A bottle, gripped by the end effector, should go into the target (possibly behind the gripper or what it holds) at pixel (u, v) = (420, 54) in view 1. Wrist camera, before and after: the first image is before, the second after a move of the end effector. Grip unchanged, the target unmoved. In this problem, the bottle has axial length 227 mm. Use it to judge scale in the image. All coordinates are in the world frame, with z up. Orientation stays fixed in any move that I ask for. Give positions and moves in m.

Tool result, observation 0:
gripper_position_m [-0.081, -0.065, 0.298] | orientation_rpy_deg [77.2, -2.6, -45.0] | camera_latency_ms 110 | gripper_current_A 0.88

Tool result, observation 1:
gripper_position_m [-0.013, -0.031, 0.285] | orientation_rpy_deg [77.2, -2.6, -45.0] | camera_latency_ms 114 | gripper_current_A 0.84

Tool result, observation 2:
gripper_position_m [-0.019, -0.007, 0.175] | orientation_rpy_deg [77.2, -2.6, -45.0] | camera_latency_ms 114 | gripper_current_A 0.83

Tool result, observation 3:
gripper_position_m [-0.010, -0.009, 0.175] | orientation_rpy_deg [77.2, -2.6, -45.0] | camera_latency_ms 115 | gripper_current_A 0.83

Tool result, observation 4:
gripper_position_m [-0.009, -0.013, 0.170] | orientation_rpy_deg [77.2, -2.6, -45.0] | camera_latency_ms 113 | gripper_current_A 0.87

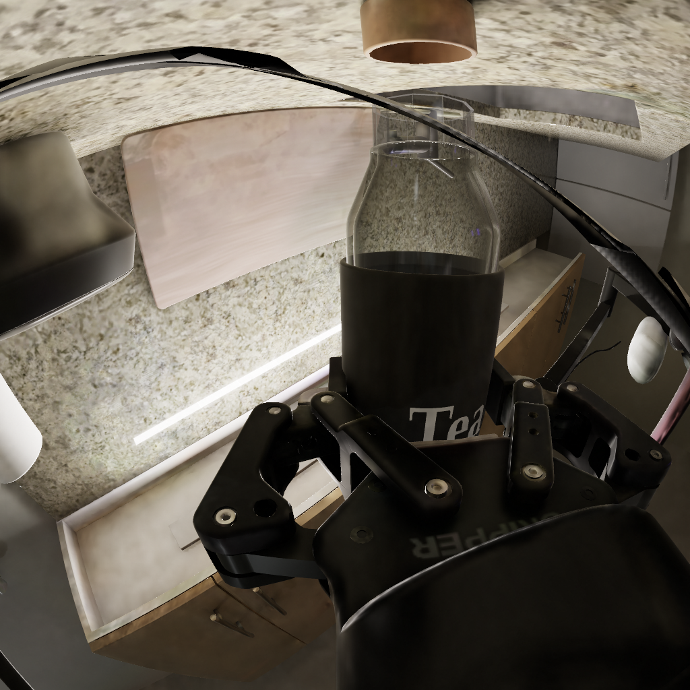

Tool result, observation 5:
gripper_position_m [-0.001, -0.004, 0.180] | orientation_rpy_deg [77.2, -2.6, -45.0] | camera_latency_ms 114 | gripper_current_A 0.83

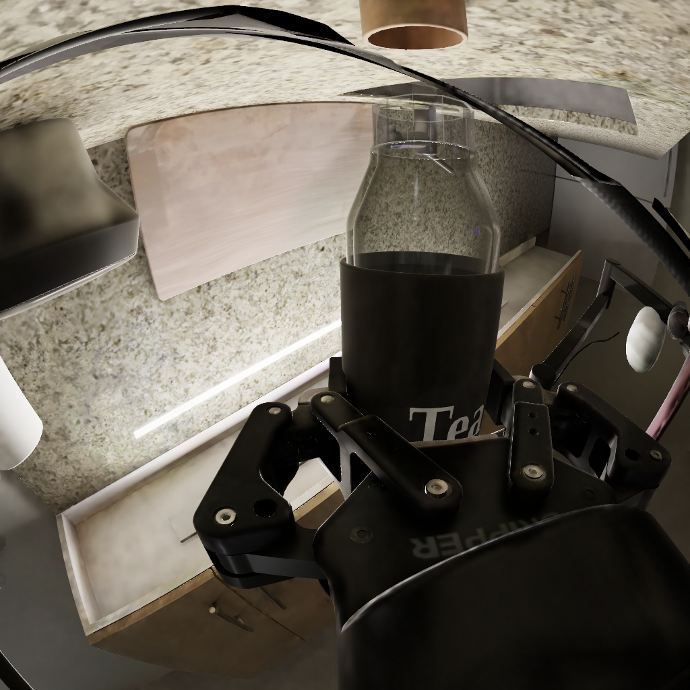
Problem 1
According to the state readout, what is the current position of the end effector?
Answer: [-0.001, -0.004, 0.180]
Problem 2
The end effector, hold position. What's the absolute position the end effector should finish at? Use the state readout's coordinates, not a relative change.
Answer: [-0.001, -0.004, 0.180]
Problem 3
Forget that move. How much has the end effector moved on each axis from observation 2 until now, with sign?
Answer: [0.018, 0.003, 0.005]
